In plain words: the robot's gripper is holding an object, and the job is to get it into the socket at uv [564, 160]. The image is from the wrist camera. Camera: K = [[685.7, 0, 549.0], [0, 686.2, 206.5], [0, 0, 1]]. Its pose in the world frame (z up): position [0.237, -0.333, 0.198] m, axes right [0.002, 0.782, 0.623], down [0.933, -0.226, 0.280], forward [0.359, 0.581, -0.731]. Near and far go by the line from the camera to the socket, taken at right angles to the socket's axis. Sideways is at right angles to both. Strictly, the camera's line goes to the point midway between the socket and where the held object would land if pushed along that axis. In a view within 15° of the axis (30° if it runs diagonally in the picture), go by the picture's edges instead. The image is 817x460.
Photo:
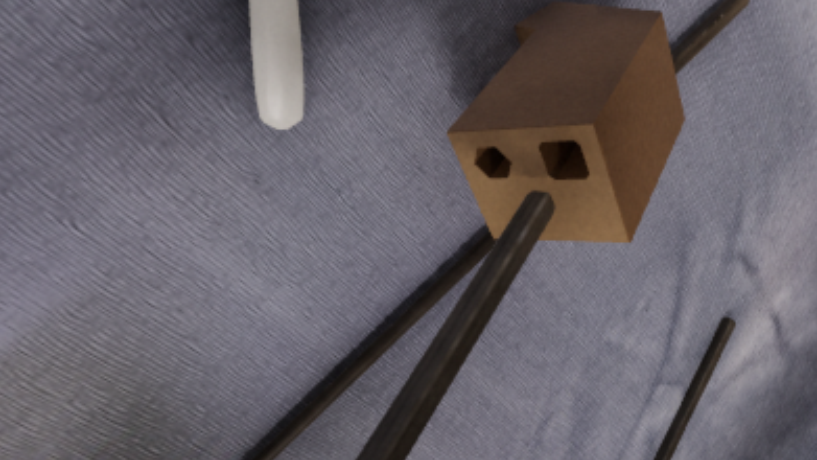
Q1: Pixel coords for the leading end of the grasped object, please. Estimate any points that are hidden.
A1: (544, 197)
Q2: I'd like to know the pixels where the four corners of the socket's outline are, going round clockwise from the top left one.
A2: (536, 142), (578, 140), (591, 179), (550, 179)
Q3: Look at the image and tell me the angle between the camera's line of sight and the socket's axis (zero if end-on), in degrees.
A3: 42°
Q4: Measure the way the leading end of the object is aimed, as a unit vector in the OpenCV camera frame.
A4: [0.42, -0.69, 0.59]
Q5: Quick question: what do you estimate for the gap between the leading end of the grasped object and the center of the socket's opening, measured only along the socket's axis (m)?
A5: 0.0064 m
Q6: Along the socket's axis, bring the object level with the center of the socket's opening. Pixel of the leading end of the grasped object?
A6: (554, 180)
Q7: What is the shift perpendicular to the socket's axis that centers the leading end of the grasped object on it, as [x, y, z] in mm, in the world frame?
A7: [-6.0, -0.3, 3.8]
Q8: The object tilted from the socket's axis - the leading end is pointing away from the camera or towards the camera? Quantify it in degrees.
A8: Towards, 8°
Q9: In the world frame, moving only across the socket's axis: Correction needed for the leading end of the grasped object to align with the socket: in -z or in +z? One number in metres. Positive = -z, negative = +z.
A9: -0.0038
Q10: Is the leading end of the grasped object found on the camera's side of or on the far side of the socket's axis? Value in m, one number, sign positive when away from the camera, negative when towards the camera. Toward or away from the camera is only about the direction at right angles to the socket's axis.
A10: 0.0071
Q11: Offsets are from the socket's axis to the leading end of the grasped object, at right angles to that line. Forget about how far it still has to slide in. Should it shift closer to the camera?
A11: Yes
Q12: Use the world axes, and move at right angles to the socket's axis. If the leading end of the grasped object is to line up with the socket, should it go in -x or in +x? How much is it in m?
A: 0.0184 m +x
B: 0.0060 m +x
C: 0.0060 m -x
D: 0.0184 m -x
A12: C
